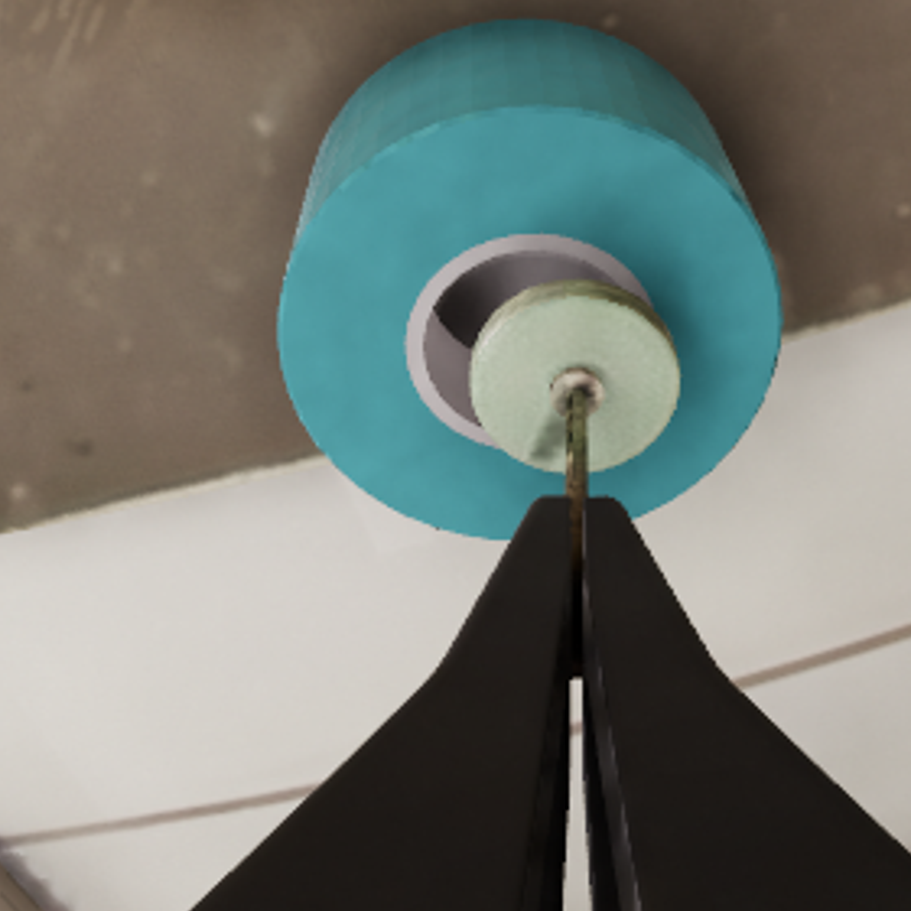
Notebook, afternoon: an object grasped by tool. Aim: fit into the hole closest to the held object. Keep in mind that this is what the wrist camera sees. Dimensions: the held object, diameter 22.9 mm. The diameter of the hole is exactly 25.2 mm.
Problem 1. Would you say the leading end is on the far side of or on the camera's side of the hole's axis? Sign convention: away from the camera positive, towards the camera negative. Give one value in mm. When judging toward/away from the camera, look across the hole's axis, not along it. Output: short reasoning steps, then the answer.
Leading end at (573, 367), hole at (532, 348)
Gap along the axis ≈ 5.4 mm
Pushed straight in, it lands at (570, 342)
Its miss has a component of 1.2 px towards the camera
Scale that way ≈ 7.42 px/mm
Offset = 1.2 / 7.42 = 0.2 mm
=> -0.2

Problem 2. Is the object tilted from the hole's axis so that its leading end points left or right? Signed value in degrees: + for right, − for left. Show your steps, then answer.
Leading end at (573, 367)
20 mm back along its center line: (584, 471)
If it were straight, that would be at (589, 475)
The difference has a component of 5.0 px left
At about 10.19 px/mm, that's 5.0 / 10.19 = 0.5 mm
Its rear end leans asin(0.5 / 20) = 1° that way, so its leading end points right
=> +1
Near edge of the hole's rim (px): (520, 250)
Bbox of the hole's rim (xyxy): [422, 250, 641, 438]
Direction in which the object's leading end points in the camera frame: [-0.06, -0.42, 0.90]
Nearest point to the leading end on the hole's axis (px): (535, 373)
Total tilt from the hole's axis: 2°
